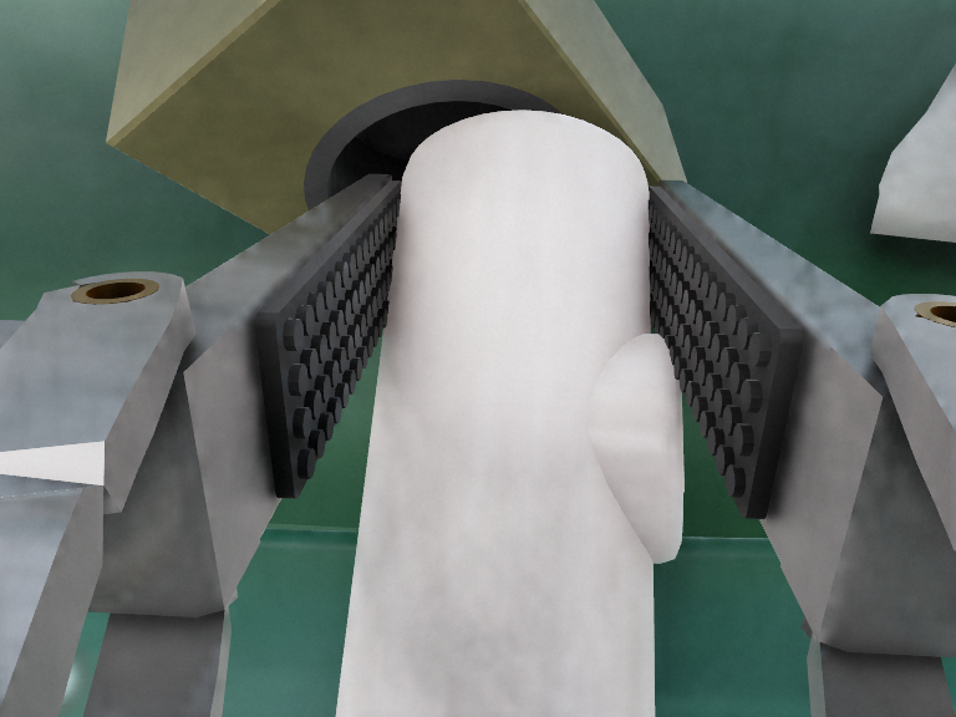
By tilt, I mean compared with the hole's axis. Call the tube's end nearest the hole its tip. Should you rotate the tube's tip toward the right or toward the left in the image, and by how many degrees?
Toward the left, 11.2°

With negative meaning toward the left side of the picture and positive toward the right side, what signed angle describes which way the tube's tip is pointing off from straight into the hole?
+11.2°

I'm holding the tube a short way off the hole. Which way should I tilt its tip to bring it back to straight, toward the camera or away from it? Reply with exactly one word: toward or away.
away

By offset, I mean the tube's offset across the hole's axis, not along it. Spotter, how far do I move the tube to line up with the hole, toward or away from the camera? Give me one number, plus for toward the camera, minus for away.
-5.2 mm

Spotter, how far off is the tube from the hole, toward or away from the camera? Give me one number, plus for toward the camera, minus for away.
+5.2 mm

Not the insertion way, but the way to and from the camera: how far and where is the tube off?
5.2 mm too close to the camera

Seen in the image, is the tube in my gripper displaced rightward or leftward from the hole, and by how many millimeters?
Rightward, 14.6 mm

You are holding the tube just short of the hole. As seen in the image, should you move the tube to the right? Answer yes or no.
No

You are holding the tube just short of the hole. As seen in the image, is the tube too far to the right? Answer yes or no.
Yes
